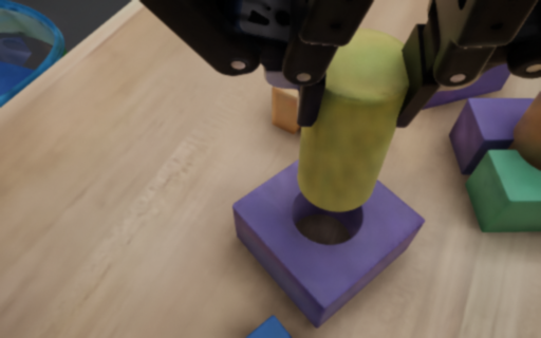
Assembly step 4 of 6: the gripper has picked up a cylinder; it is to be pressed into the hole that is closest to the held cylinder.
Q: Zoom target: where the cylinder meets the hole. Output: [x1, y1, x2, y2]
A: [200, 40, 490, 330]
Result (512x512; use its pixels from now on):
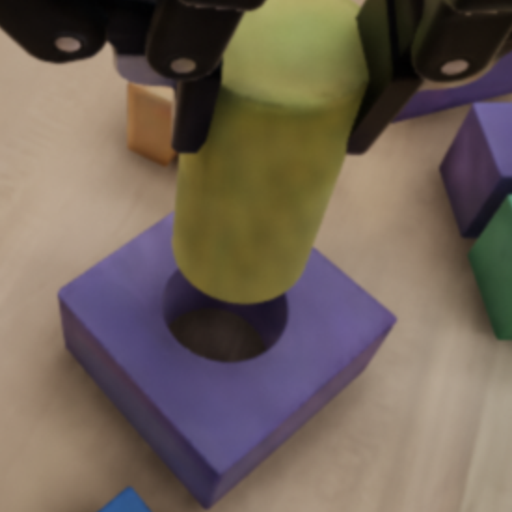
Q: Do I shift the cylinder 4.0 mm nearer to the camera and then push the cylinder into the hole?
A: Yes. It's already straight, so go ahead.
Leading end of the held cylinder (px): [239, 245]
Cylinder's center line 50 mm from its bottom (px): [266, 124]
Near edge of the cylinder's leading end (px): [226, 303]
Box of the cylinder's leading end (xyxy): [172, 191, 307, 305]
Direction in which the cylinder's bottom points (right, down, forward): [0.01, 0.57, 0.82]
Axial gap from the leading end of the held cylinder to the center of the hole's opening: 27.0 mm
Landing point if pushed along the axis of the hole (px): [228, 294]
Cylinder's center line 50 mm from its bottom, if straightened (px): [267, 121]
